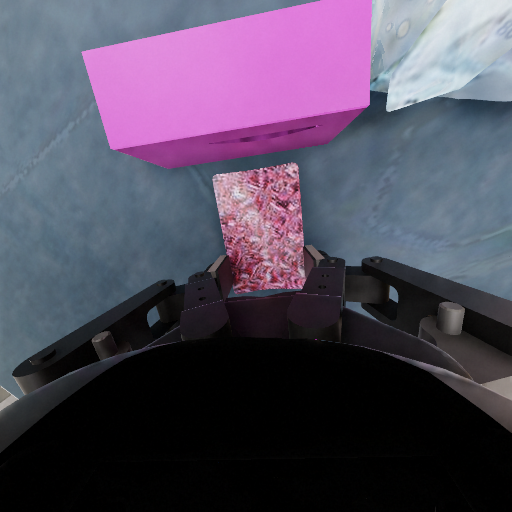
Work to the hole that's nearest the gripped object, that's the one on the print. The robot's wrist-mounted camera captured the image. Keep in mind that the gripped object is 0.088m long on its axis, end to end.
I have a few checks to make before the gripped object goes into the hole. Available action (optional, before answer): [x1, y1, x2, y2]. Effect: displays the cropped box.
[100, 70, 380, 350]
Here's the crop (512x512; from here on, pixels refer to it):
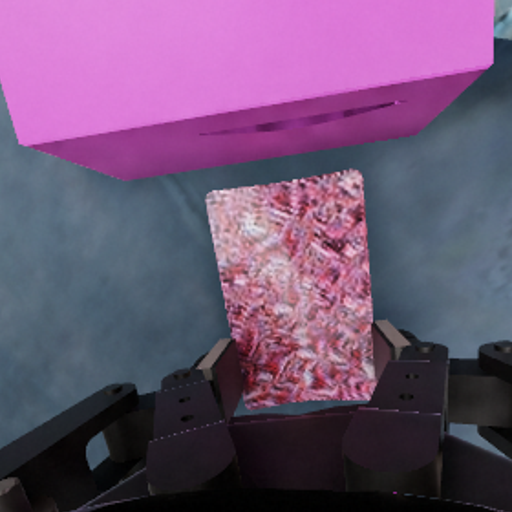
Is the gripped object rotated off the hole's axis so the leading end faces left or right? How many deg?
0.5° left
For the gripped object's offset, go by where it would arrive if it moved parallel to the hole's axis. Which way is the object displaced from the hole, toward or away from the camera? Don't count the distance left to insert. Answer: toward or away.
away
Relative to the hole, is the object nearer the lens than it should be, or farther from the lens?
Farther
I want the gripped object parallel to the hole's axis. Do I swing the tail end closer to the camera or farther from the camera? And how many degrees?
1.0° closer
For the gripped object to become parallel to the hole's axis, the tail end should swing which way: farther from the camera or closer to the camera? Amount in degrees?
1.0° closer
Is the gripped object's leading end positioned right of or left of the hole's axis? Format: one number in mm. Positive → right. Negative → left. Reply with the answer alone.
-8.4
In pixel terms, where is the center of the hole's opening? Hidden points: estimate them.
(301, 122)
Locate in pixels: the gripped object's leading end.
(281, 180)
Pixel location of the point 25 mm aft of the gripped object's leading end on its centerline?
(291, 252)
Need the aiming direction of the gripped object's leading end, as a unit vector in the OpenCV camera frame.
[-0.14, -0.95, -0.28]
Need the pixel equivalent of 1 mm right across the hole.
3.5
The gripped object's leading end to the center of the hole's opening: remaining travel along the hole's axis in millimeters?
10.9 mm
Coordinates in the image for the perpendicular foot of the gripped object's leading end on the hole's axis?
(305, 164)
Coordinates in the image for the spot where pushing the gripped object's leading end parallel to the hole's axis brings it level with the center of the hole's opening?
(277, 147)
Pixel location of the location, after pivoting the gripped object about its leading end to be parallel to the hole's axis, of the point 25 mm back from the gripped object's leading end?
(290, 252)
